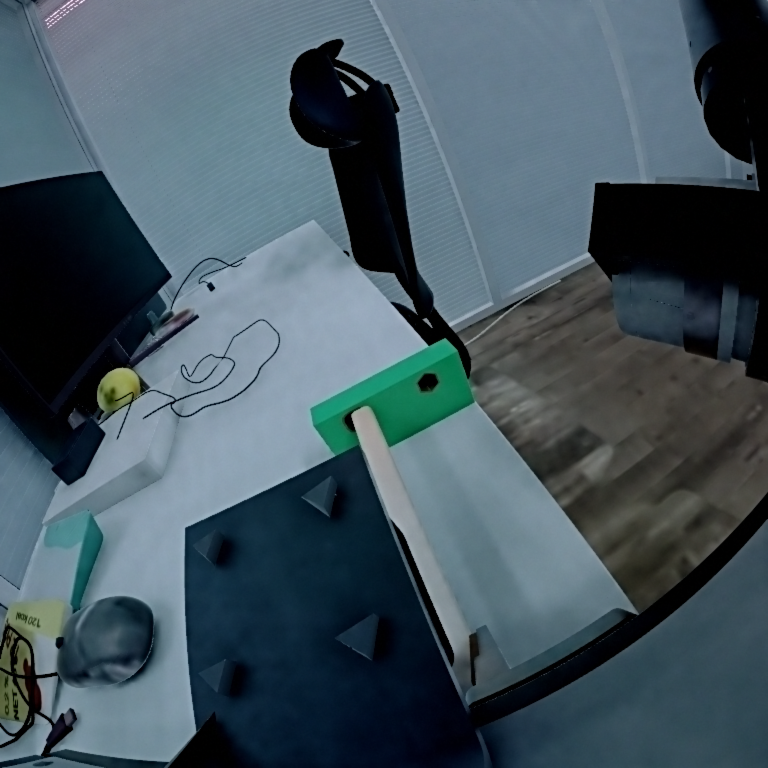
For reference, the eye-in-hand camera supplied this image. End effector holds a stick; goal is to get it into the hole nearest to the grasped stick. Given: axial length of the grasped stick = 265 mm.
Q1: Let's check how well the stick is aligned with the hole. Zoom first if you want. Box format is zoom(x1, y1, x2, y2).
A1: zoom(310, 380, 410, 480)
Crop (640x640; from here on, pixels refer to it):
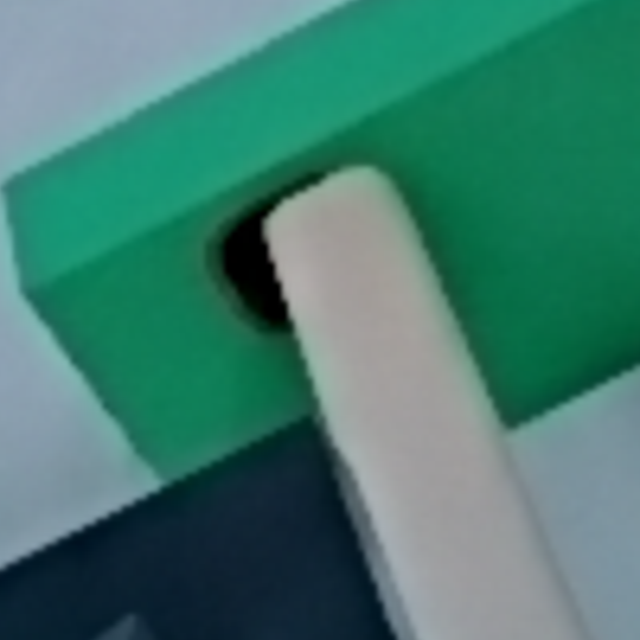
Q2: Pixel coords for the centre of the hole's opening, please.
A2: (305, 254)
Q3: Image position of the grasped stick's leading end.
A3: (338, 228)
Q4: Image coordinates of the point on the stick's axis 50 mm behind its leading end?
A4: (476, 586)
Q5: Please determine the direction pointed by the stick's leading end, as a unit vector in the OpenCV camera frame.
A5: [-0.26, -0.50, 0.83]
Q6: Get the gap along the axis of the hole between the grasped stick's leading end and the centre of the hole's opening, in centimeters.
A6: 0.2 cm
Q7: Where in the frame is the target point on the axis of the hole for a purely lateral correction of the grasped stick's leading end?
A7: (309, 264)
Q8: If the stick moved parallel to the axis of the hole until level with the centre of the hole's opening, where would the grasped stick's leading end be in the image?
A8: (334, 218)
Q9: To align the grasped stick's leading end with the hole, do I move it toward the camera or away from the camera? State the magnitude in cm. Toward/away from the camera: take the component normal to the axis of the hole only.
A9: away, 0.3 cm
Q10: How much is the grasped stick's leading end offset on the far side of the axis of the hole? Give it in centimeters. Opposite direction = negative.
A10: -0.3
